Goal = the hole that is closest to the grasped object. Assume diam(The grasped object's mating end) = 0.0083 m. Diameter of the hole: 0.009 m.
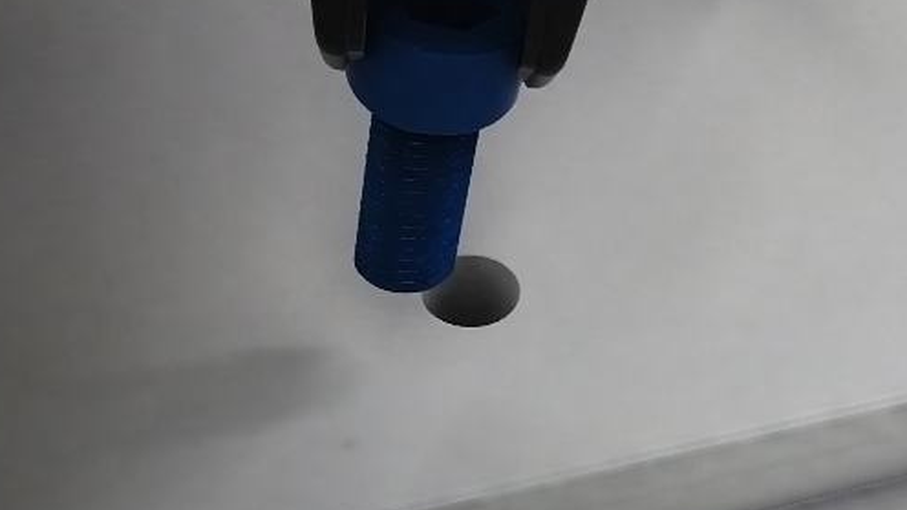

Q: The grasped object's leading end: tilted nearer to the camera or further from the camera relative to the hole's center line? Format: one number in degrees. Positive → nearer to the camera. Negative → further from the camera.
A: -1
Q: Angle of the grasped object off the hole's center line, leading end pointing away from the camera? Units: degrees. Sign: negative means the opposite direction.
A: 1
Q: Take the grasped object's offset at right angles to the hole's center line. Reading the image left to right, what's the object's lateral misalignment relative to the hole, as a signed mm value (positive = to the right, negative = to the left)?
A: -5.9 mm
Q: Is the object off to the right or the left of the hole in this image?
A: The left
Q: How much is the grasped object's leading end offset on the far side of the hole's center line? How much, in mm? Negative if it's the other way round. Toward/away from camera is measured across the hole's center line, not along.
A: -8.6
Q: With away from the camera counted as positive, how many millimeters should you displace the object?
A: 8.6 mm
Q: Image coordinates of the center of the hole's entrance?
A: [470, 289]
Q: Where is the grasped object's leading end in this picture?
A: [404, 260]
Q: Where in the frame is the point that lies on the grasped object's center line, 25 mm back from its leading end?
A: [445, 30]
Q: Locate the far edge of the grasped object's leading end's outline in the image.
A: [408, 225]
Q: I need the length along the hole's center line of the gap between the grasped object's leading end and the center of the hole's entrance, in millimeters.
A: 12.2 mm
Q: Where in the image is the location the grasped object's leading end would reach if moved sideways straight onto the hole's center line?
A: [481, 194]
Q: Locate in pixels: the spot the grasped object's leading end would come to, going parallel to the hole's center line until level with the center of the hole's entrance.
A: [397, 357]
